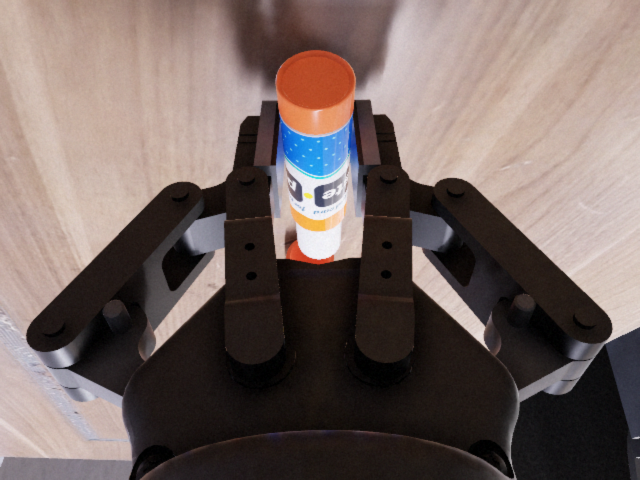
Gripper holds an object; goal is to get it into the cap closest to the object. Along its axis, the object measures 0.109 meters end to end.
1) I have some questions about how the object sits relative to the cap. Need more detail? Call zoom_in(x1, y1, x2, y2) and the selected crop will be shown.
zoom_in(220, 100, 450, 330)
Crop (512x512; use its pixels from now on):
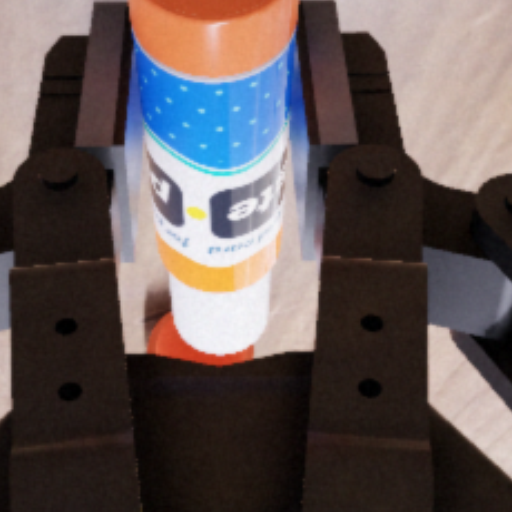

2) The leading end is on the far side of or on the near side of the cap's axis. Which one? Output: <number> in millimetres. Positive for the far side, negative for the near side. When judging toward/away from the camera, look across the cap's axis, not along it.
-4

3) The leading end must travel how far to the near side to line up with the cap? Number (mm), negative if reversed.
-4

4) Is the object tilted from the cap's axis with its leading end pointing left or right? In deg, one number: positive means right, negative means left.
3.0

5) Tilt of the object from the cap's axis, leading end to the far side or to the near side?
far side

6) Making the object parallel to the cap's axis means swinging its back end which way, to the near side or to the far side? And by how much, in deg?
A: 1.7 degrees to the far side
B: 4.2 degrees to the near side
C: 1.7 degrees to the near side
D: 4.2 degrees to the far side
D

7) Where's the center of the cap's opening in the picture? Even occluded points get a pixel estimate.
[200, 348]

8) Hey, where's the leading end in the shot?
[220, 311]

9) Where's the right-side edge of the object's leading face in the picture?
[268, 314]

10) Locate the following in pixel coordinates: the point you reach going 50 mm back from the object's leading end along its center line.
[217, 187]

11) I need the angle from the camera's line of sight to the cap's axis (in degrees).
28.5 degrees

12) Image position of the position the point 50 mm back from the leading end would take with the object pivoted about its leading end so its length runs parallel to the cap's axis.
[233, 171]
